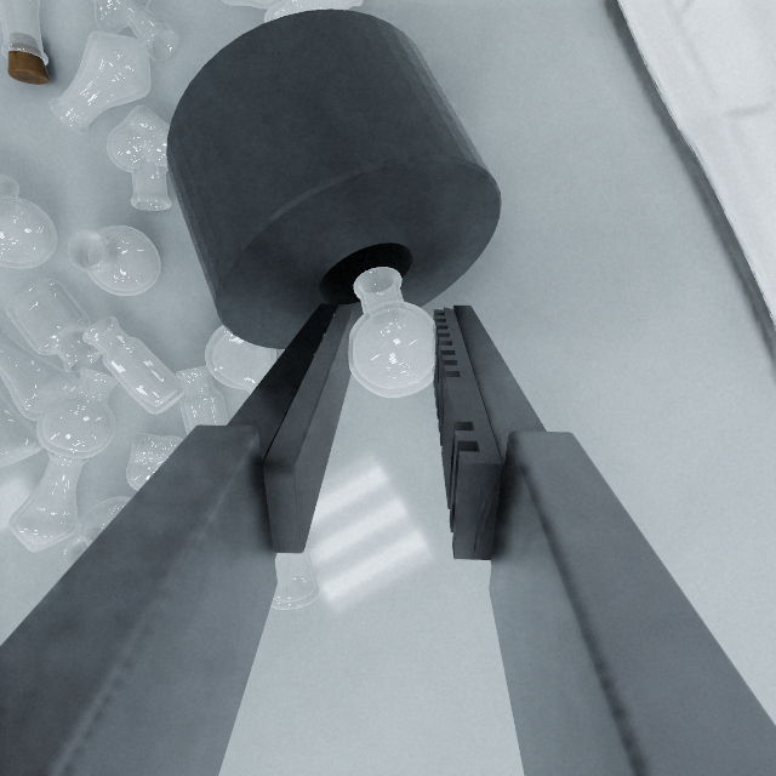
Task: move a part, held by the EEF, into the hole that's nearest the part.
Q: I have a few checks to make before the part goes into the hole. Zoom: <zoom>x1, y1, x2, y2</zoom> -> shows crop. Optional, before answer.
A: <zoom>250, 220, 460, 430</zoom>
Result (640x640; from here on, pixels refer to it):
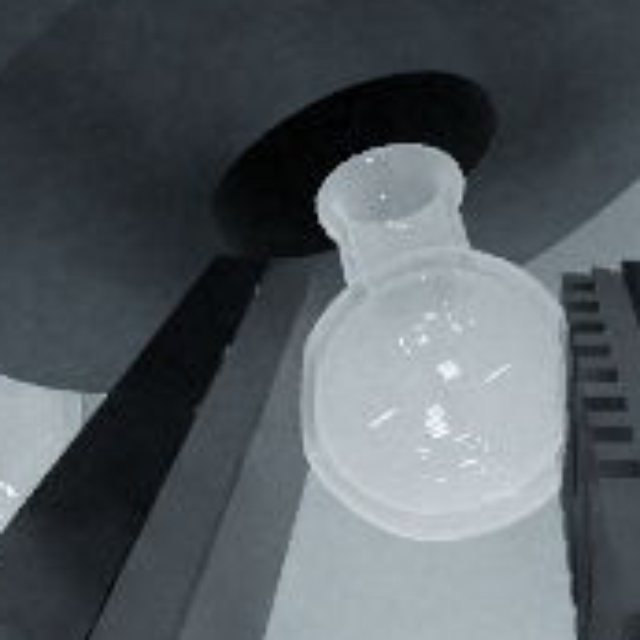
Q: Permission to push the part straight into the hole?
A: Not yet. Swing the part's rear end 9 degrees right and 7 degrees away from the camera, pivoting on its leading end. Move the part 1.4 mm left and 1.8 mm towards the camera. Then push it straight in.
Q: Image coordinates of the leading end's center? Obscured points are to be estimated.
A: (387, 185)
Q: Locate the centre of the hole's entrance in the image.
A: (356, 172)
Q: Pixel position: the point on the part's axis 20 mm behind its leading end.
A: (457, 454)
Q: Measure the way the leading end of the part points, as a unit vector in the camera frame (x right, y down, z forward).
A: [-0.23, -0.91, 0.35]
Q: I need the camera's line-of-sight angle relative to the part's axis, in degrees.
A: 57 degrees
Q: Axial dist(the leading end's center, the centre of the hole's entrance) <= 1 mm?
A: Yes
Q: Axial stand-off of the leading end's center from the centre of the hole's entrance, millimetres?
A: 0.9 mm
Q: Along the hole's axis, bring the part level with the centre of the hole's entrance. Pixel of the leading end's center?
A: (381, 174)
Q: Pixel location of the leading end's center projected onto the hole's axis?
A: (362, 183)
